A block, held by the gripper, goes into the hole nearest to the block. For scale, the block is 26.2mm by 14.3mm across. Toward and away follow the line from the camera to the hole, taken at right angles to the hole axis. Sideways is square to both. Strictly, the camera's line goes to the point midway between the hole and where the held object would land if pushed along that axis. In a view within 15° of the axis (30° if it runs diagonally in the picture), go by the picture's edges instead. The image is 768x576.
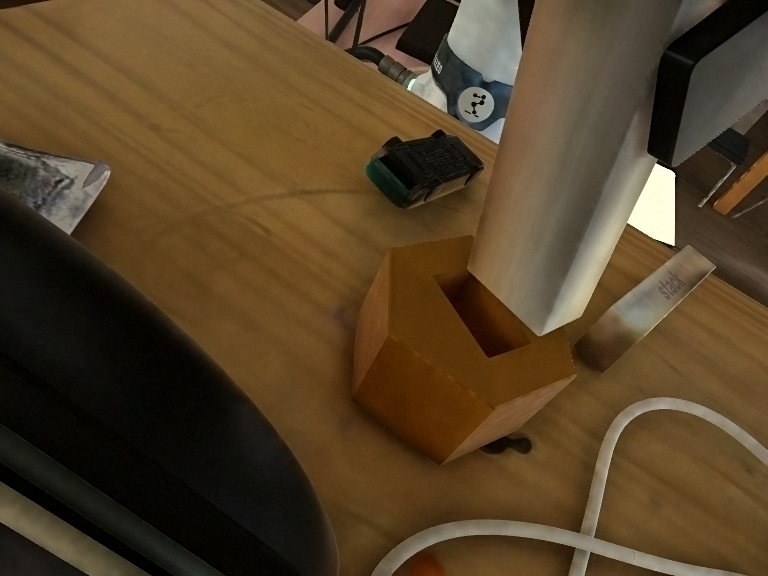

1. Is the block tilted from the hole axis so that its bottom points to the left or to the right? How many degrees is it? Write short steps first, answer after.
Bottom at (521, 292)
50 mm back along its center line: (595, 89)
If it were straight, that would be at (663, 114)
The difference has a component of 69.6 px to the left
At about 5.71 px/mm, that's 69.6 / 5.71 = 12.2 mm
Its tail end leans asin(12.2 / 50) = 14° that way, so its bottom points to the right
Answer: 14° right
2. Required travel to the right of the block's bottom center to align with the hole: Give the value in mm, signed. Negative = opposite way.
-5.6
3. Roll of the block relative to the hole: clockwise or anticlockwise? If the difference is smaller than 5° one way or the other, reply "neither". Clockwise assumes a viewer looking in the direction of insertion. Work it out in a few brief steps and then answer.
Across its bottom, its midline runs from (486, 261) to (560, 327)
Matched to the hole, that would run from (488, 260) to (559, 328)
So it's rolled about 2° anticlockwise
Answer: neither
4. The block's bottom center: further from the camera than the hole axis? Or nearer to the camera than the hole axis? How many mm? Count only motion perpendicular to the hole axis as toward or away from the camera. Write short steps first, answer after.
Bottom at (521, 292), hole at (481, 308)
Gap along the axis ≈ 16.3 mm
Pushed straight in, it lands at (490, 331)
Its miss has a component of 11.9 px nearer to the camera
Scale that way ≈ 2.5 px/mm
Offset = 11.9 / 2.5 = 4.8 mm
Answer: 4.8 mm nearer
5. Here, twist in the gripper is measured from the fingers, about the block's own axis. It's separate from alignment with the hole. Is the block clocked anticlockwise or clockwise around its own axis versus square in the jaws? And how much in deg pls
1° anticlockwise
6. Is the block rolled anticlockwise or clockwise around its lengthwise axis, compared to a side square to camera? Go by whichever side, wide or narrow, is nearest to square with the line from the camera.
clockwise
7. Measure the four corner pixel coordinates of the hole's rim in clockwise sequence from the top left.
(431, 275), (475, 266), (532, 343), (488, 358)
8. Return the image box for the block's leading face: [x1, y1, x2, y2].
[465, 253, 582, 338]
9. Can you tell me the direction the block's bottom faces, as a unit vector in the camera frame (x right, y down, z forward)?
[-0.09, 0.73, 0.67]
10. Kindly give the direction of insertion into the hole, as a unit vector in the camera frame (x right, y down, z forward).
[-0.32, 0.63, 0.71]
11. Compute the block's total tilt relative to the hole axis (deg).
14
